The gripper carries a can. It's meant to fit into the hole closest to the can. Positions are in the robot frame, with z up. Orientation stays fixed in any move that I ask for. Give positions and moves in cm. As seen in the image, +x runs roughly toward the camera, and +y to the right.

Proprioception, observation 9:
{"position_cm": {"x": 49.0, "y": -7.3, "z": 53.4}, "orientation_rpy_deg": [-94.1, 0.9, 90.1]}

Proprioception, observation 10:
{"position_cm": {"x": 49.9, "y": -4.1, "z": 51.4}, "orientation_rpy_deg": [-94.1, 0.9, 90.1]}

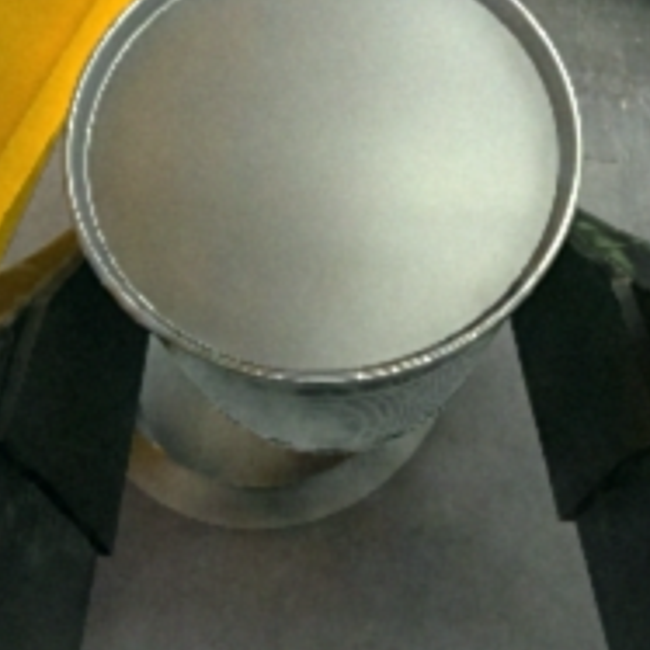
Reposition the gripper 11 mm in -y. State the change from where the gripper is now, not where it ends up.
{"x": 0.0, "y": -1.1, "z": 0.0}
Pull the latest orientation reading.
[-94.1, 0.9, 90.1]
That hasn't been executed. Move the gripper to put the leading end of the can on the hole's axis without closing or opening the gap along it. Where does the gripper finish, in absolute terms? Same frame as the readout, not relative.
{"x": 49.9, "y": -5.6, "z": 51.4}
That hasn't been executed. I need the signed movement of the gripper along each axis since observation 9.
{"x": 0.9, "y": 3.2, "z": -2.0}
